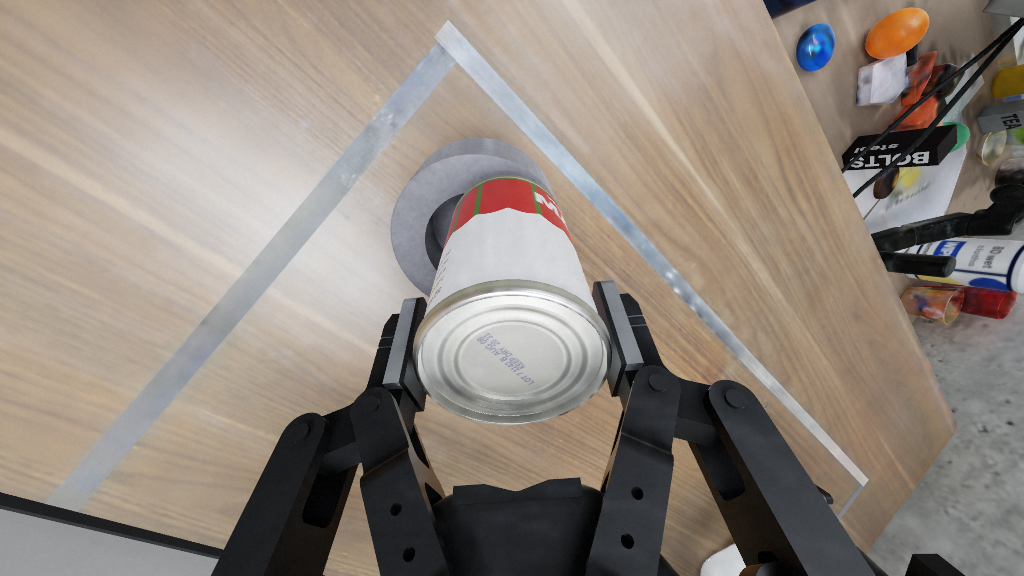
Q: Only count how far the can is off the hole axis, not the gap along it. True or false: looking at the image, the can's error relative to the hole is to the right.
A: True
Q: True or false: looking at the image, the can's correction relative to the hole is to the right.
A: False
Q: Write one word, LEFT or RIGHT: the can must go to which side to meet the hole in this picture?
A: LEFT
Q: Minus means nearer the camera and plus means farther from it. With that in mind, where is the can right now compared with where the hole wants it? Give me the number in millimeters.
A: -14.3 mm
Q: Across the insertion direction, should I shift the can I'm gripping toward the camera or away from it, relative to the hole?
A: I should shift it away from the camera.
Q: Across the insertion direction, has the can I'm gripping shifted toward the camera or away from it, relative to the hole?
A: It has shifted toward the camera.
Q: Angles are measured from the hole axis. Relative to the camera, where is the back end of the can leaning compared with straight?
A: Away from the camera
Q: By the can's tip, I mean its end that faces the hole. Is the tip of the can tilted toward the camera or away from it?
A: toward
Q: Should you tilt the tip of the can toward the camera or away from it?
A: away
